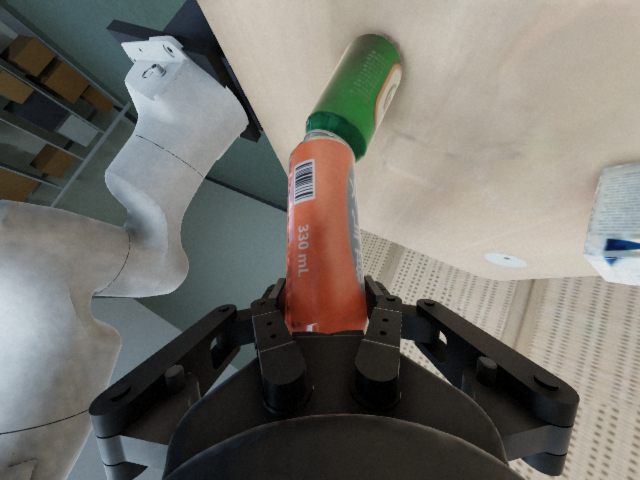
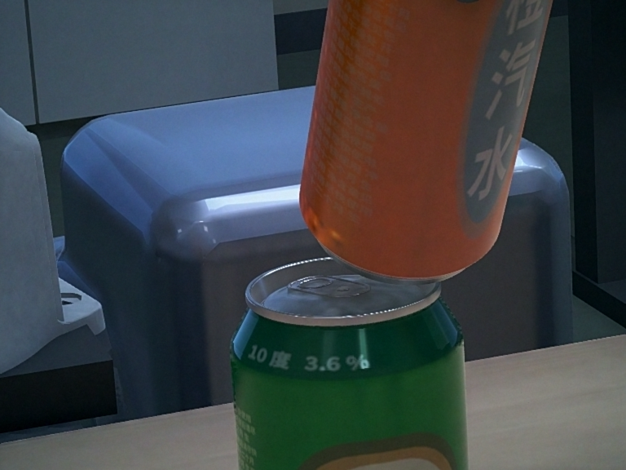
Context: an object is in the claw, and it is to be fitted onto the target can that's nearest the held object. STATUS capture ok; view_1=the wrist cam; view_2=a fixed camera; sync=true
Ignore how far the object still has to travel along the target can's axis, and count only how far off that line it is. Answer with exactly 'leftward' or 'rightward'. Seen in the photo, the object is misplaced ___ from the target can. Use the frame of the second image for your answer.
rightward
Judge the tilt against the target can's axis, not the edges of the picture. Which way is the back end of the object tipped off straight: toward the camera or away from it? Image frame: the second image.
The back end is tipped toward the camera.
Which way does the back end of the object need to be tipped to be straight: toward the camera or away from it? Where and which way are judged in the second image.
The back end needs to be tipped away from the camera.
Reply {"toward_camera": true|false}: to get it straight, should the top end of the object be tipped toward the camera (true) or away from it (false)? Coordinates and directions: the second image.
{"toward_camera": false}
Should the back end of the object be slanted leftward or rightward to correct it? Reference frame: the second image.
It should be slanted leftward.
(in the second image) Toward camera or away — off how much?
4 mm away from the camera.
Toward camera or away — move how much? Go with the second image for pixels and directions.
4 mm toward the camera.
